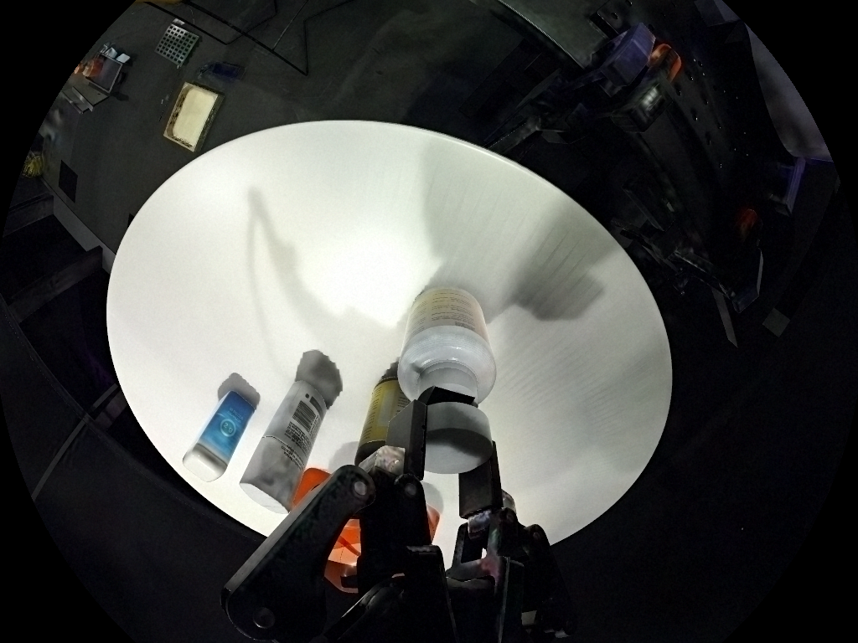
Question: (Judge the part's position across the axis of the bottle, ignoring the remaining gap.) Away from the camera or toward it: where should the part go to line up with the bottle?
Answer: Toward it

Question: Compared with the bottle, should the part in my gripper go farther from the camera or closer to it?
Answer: It should go closer to the camera.

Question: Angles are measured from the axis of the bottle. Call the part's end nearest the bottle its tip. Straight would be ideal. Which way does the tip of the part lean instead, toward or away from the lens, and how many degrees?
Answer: Toward the lens, 4°

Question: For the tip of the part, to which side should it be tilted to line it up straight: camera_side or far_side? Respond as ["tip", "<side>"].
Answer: ["tip", "far_side"]
